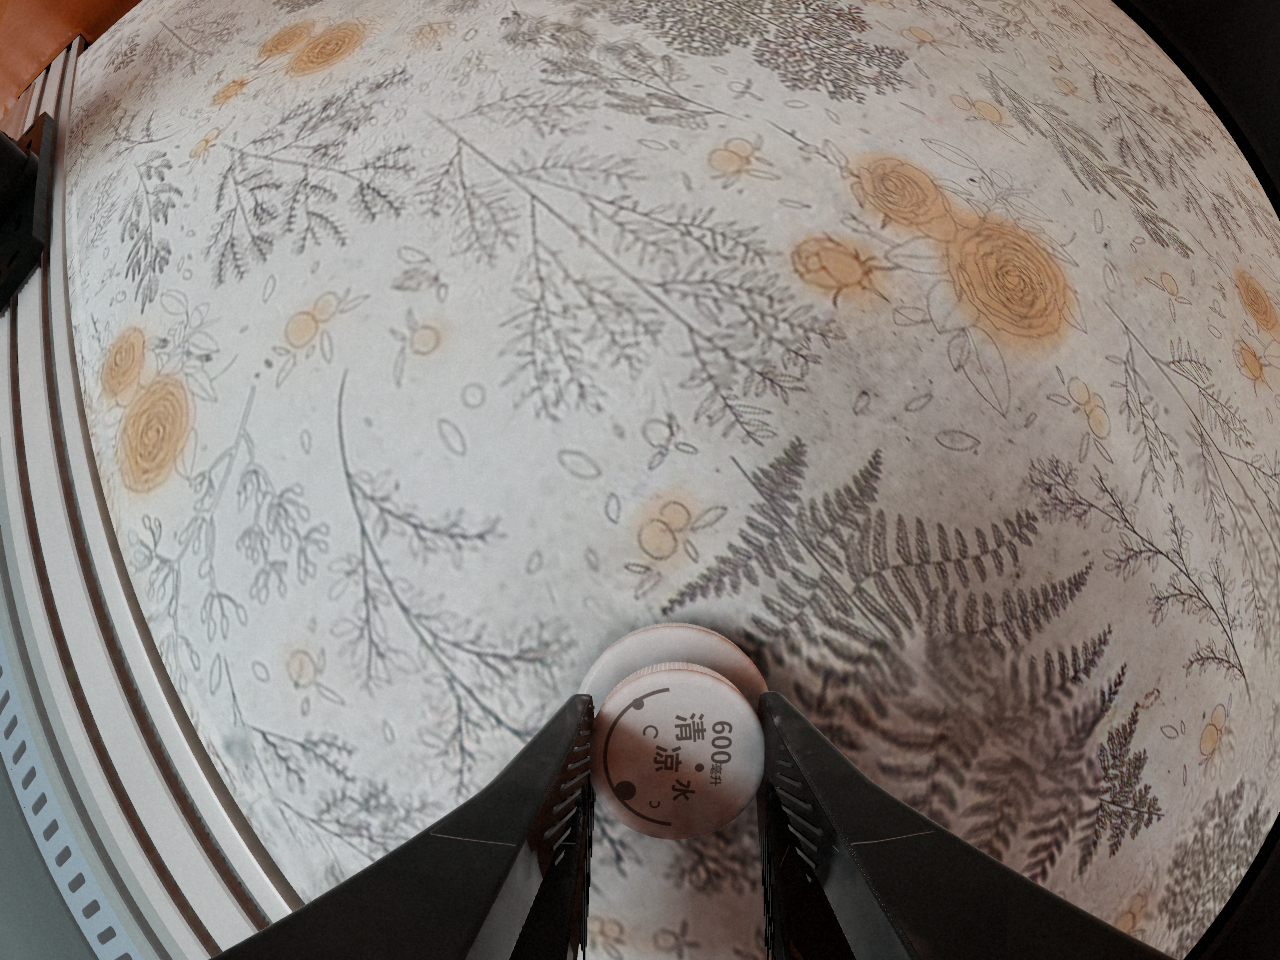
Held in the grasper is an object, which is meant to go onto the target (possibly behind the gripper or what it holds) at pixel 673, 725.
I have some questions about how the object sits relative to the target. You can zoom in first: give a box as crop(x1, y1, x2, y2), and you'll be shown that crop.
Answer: crop(540, 500, 890, 850)
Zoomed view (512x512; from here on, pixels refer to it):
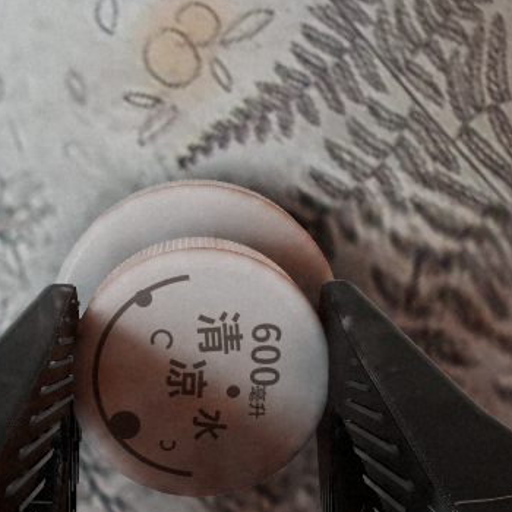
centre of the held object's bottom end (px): (197, 352)
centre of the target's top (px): (195, 330)
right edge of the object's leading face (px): (316, 349)
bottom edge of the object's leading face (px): (197, 463)
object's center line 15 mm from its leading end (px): (200, 377)
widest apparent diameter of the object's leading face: 238 px
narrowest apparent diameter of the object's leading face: 225 px
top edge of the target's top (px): (194, 184)
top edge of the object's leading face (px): (197, 236)
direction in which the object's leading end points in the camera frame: [0.04, 0.26, 0.96]
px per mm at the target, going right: 7.8

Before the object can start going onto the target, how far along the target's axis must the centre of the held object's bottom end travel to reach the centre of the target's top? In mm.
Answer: Unclear from nearly end-on: probably 0 to 10 mm. A side view would settle it.
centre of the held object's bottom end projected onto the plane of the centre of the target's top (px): (197, 344)
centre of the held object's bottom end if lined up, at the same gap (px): (195, 338)

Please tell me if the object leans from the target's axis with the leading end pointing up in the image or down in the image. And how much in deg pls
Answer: down, 2°

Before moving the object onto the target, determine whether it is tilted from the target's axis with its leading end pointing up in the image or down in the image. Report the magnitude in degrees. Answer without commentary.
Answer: down, 2°

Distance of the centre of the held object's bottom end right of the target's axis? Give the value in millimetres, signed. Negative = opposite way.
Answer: 0

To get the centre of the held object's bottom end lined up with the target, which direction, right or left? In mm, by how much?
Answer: 0 mm

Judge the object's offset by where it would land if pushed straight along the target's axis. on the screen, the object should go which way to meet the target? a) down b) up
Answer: b

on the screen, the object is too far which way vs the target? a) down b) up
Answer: a
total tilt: 2°
